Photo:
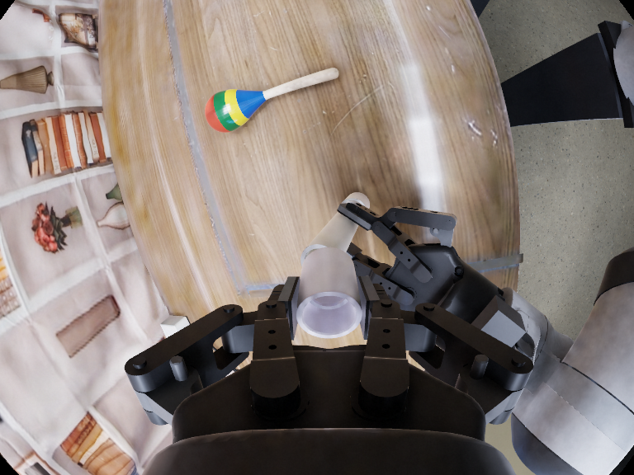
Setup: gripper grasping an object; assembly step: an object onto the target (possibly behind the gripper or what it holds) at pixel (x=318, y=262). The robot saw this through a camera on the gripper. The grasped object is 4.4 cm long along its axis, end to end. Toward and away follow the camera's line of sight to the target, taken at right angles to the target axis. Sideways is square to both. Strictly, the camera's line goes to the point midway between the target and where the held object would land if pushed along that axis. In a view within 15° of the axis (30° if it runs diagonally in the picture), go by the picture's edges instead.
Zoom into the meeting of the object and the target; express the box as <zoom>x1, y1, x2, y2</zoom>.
<zoom>270, 250, 380, 360</zoom>
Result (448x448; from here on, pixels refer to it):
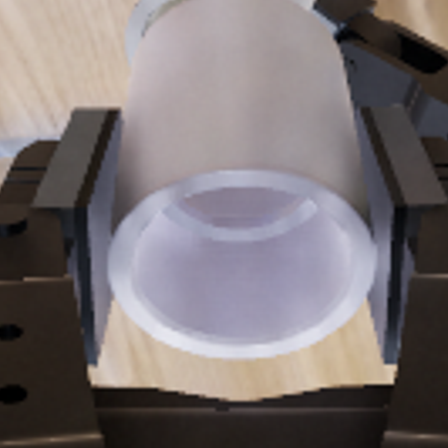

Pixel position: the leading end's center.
[237, 80]

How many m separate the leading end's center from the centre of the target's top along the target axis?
0.0091 m

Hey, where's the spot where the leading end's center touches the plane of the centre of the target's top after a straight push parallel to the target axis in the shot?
[250, 57]

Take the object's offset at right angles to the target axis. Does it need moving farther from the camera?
Yes.

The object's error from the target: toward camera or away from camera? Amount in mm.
Toward camera, 4.4 mm.

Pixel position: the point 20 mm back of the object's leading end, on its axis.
[239, 158]

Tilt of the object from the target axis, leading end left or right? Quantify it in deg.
16 degrees left

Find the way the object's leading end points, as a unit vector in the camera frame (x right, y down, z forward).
[0.02, -0.45, 0.89]

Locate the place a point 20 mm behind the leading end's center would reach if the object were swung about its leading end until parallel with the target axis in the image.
[202, 142]

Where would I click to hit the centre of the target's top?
[199, 52]
